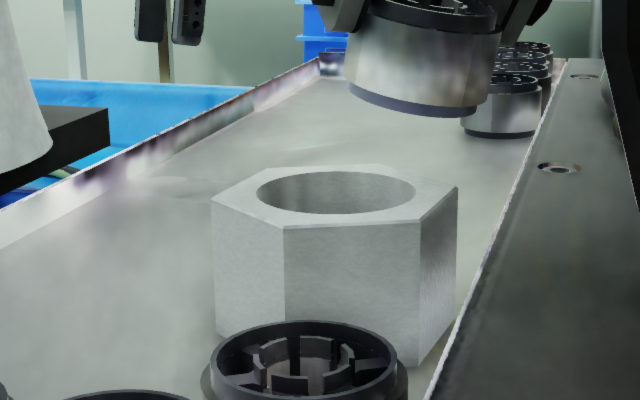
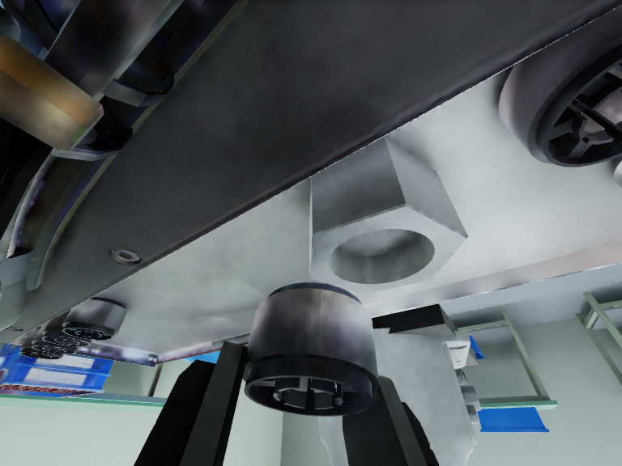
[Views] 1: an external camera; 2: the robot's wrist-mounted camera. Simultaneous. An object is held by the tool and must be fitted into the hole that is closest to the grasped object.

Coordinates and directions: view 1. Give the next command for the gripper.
Swing the object's tail end 10° left and 4° to the far side, pivoting on its leading end. Shift the object 18 mm left and 16 mm to the near side. Then guide it straight in.
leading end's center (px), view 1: [411, 97]
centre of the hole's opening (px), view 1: [335, 191]
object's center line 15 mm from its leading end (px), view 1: [423, 37]
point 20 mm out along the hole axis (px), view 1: [335, 107]
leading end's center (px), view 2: [314, 313]
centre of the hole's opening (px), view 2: [380, 260]
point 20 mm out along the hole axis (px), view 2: [390, 314]
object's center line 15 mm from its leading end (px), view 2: [310, 361]
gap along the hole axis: 19 mm
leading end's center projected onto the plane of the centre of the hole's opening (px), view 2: [313, 261]
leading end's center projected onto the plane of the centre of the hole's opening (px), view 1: [410, 173]

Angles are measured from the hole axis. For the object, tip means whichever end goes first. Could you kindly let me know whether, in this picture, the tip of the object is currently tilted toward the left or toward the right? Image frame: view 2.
The tip is tilted toward the right.

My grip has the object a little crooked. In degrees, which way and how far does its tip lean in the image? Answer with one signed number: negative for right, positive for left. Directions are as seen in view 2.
-3°
